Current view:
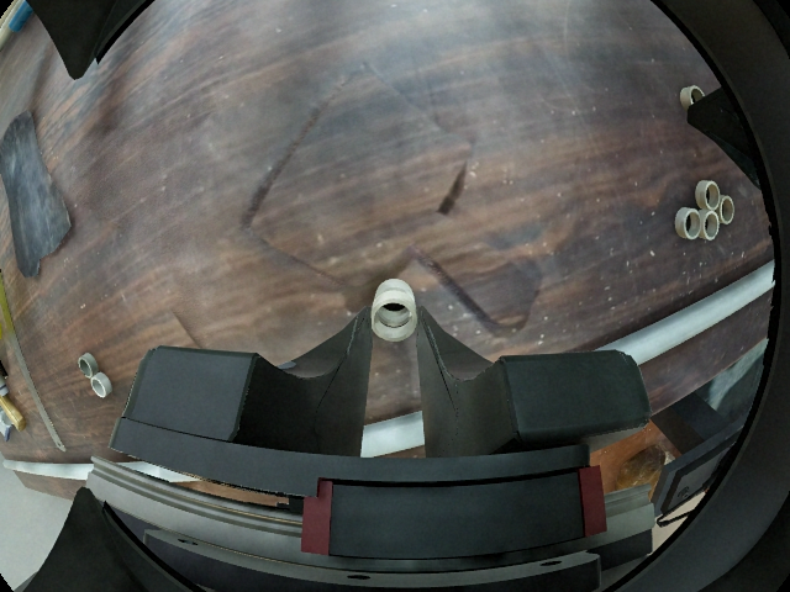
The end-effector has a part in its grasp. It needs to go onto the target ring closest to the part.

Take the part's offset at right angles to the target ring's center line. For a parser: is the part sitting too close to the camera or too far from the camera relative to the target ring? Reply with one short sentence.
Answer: It is too close to the camera.
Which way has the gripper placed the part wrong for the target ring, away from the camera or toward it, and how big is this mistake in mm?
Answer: Toward the camera, 2 mm.
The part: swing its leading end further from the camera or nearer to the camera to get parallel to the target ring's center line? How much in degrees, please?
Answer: further, 4 degrees
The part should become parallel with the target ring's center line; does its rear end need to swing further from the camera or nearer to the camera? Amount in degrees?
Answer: nearer, 4 degrees
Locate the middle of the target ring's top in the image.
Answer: (394, 307)
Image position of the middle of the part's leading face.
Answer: (394, 311)
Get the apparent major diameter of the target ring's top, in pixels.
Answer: 42 px
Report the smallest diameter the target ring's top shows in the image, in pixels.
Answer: 39 px
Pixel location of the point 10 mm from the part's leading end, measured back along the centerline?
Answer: (393, 320)
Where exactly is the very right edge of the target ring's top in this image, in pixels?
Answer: (415, 308)
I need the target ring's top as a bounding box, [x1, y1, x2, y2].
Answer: [373, 286, 415, 326]
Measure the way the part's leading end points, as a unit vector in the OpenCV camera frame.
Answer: [0.03, -0.36, 0.93]
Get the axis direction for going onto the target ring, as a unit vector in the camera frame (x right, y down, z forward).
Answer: [0.02, -0.29, 0.96]
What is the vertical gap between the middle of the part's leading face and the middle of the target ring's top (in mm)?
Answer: 11 mm
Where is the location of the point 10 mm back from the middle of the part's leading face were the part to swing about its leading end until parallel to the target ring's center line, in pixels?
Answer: (393, 319)
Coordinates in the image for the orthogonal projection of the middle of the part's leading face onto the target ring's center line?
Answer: (393, 314)
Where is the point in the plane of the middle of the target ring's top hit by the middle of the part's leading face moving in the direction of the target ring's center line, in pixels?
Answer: (394, 304)
